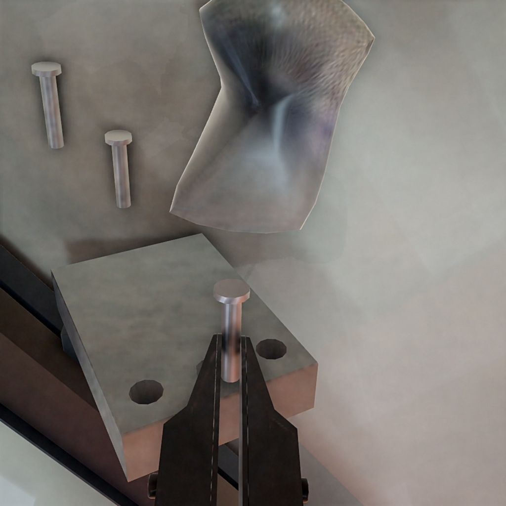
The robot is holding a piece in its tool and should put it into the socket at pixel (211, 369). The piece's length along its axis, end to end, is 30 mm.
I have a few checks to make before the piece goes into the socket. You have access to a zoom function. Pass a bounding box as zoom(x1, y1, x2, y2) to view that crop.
zoom(160, 290, 330, 460)
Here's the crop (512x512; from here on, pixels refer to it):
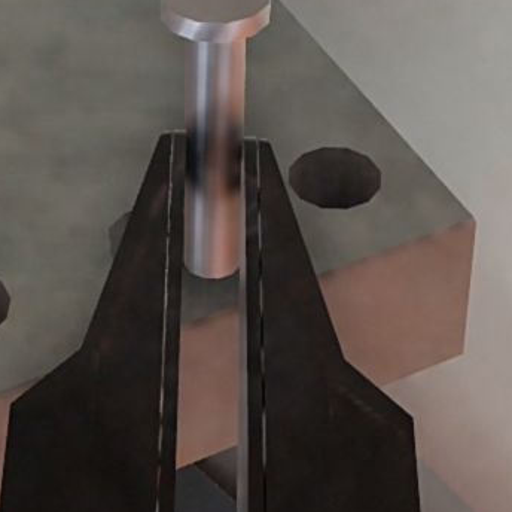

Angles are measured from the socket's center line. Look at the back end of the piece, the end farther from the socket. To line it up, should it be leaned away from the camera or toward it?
Toward it

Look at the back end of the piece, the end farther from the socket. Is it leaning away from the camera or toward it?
Away

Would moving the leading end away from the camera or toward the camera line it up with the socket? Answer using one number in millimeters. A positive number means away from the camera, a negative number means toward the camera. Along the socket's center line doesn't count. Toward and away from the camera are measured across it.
+5.7

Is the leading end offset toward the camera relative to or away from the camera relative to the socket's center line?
toward

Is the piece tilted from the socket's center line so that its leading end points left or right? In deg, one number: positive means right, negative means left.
-1
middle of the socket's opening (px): (155, 238)
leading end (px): (212, 259)
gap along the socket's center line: 2.4 mm
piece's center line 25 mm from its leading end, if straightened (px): (212, 52)
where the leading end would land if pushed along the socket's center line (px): (212, 278)
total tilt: 4 degrees
